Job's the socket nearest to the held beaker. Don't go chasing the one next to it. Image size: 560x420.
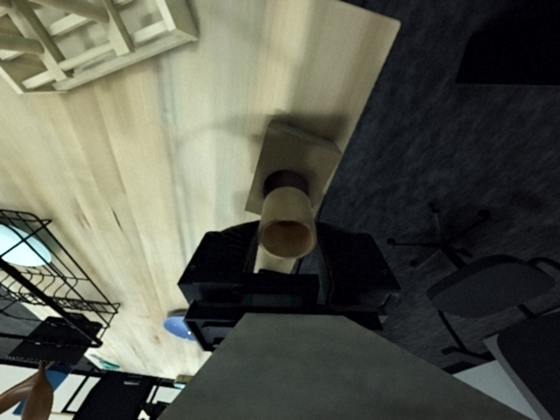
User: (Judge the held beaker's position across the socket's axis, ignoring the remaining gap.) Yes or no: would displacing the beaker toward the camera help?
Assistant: Yes
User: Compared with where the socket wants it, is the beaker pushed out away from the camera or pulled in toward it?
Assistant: Pushed out
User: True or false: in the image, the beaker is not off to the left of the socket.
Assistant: True
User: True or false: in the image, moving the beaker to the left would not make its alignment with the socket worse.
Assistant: True
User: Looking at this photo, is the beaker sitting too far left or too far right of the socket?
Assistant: It's sitting too far right.
